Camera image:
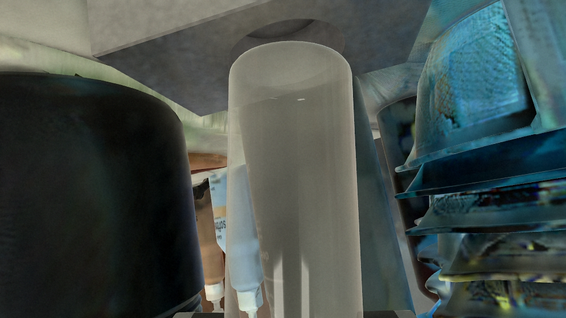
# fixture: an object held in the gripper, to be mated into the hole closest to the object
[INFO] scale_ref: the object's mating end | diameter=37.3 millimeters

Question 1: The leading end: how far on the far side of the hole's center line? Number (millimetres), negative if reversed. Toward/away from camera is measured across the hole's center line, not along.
-5.8

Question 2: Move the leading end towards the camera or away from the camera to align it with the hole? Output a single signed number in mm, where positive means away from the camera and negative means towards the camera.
+5.8
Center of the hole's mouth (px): [286, 58]
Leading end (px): [290, 69]
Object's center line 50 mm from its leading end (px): [293, 233]
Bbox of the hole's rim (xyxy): [227, 18, 344, 86]
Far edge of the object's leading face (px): [294, 92]
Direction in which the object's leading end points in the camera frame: [-0.02, -0.99, 0.15]
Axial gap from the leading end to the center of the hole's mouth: 7.1 mm
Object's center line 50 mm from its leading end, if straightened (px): [322, 230]
